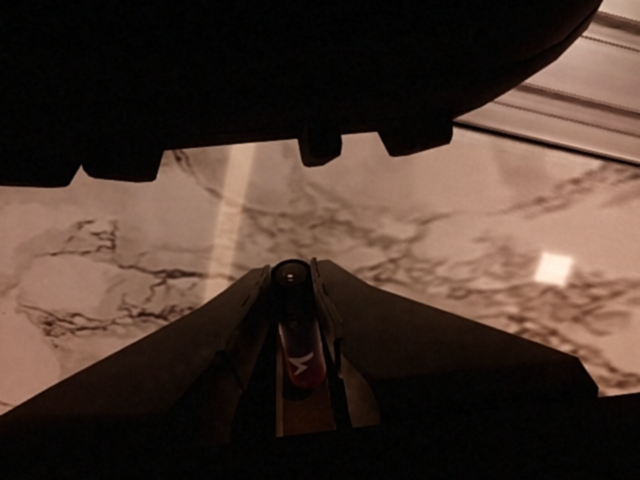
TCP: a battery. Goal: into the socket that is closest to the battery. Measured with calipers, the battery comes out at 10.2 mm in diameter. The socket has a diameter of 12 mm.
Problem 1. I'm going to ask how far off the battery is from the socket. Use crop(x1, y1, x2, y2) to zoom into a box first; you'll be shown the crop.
crop(230, 280, 400, 450)
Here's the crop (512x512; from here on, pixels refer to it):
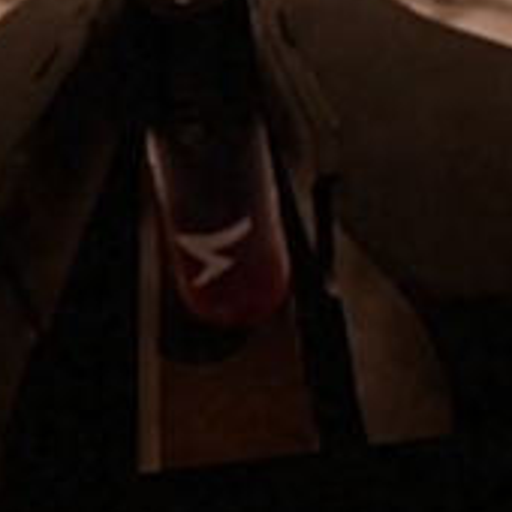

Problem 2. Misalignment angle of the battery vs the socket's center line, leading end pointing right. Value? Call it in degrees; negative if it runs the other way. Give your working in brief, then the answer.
Leading end at [234, 283]
30 mm back along its center line: [202, 89]
If it were straight, that would be at [194, 87]
The difference has a component of 7.0 px right
At about 12.25 px/mm, that's 7.0 / 12.25 = 0.6 mm
Its back end leans asin(0.6 / 30) = 1° that way, so its leading end points left
Answer: -1

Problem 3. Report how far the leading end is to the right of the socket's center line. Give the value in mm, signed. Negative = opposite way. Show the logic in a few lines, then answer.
Leading end at [234, 283], socket at [200, 307]
Gap along the axis ≈ 6.1 mm
Pushed straight in, it lands at [240, 317]
Its miss has a component of 37.4 px right
Scale that way ≈ 10.21 px/mm
Offset = 37.4 / 10.21 = 3.7 mm
Answer: 3.7

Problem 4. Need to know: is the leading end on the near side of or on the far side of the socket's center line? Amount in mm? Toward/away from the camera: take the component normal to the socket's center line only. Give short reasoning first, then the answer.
Leading end at [234, 283], socket at [200, 307]
Gap along the axis ≈ 6.1 mm
Pushed straight in, it lands at [240, 317]
Its miss has a component of 18.4 px to the near side
Scale that way ≈ 9.0 px/mm
Offset = 18.4 / 9.0 = 2.0 mm
Answer: near side, 2.0 mm

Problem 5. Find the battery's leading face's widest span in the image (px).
108 px

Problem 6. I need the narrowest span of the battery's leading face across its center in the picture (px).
94 px

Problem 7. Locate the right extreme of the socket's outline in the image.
[259, 293]

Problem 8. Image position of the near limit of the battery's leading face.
[244, 331]

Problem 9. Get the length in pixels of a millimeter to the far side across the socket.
8.9

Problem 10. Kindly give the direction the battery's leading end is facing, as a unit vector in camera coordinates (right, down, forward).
[0.07, 0.71, 0.70]

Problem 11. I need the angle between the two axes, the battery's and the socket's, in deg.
1°
